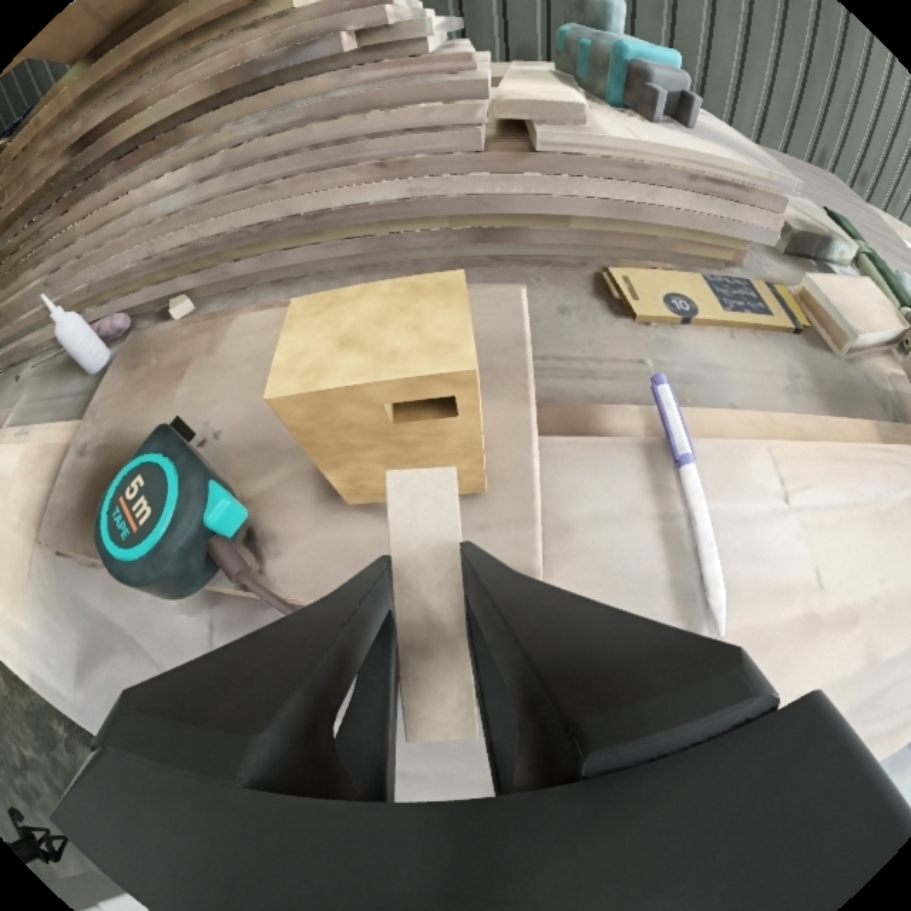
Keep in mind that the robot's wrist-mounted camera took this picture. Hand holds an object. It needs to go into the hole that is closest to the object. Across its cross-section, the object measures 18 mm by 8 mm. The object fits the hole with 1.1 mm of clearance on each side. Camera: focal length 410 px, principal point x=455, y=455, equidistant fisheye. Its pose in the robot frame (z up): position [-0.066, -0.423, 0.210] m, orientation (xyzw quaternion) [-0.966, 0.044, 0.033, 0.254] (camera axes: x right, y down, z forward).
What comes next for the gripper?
Tilt the object's tail end 13° toward the viewer, pivoting on its leading end. Turn it 7° anticlockwise, as seen from its tail end. Move the object 0.8 mm to the right. Then guide it straight in.
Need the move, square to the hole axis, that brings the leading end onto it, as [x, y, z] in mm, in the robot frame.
[0.8, 0.0, 0.0]
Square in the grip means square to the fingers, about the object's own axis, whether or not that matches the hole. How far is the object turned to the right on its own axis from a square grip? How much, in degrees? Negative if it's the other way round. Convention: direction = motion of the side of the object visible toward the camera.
+1
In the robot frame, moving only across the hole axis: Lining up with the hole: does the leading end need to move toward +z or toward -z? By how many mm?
0.0 mm
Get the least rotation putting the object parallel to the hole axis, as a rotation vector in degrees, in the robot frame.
[-13, 0, 0]
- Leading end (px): x=421, y=471
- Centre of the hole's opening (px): x=422, y=410
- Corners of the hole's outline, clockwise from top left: x=383, y=404, x=455, y=395, x=458, y=416, x=391, y=424
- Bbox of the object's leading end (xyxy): [385, 465, 456, 477]
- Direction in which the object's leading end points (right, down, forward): [-0.08, -0.96, 0.28]
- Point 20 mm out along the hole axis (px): x=424, y=472
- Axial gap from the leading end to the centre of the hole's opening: 19.7 mm
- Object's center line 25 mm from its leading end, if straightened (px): x=424, y=565
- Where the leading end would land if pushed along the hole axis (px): x=419, y=410
